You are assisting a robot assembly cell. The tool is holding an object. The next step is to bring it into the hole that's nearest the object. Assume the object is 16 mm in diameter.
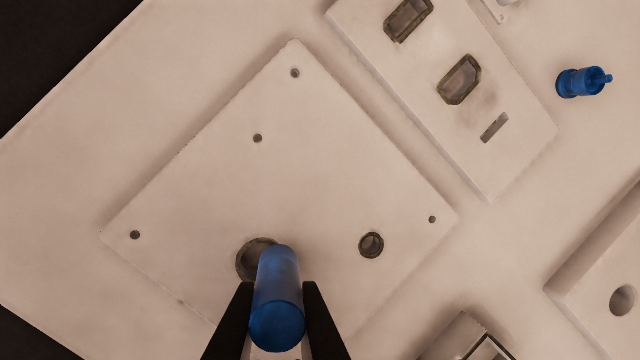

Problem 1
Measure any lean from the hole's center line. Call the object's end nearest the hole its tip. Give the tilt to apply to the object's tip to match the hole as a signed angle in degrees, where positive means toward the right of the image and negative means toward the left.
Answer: -5°

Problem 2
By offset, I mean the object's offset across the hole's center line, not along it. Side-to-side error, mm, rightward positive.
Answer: 7 mm

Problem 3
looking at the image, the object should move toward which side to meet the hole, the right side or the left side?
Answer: the left side
